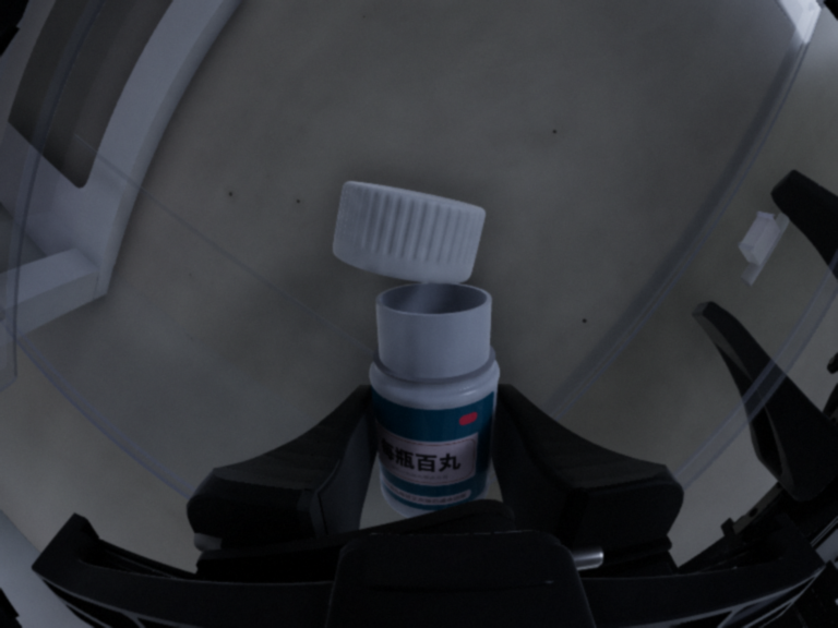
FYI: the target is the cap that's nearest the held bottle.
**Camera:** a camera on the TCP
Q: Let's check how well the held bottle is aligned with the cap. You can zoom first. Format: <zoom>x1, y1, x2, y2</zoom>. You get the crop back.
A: <zoom>300, 218, 710, 628</zoom>
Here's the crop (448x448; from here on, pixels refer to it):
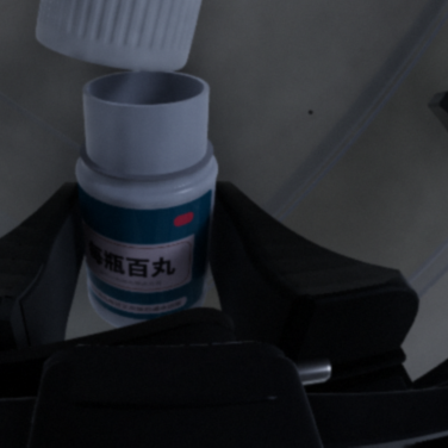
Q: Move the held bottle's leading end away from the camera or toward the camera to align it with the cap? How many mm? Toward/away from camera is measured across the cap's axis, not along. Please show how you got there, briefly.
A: Leading end at [145, 85], cap at [111, 47]
Gap along the axis ≈ 8.0 mm
Pushed straight in, it lands at [152, 54]
Its miss has a component of 1.6 px away from the camera
Scale that way ≈ 0.88 px/mm
Offset = 1.6 / 0.88 = 1.8 mm
=> 1.8 mm toward
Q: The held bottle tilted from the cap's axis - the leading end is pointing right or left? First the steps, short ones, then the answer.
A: Leading end at [145, 85]
50 mm back along its center line: [147, 249]
If it were straight, that would be at [108, 245]
The difference has a component of 38.2 px right
At about 3.38 px/mm, that's 38.2 / 3.38 = 11.3 mm
Its tail end leans asin(11.3 / 50) = 13° that way, so its leading end points left
=> left
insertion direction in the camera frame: [0.20, -0.92, -0.33]
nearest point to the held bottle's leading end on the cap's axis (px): [104, 79]
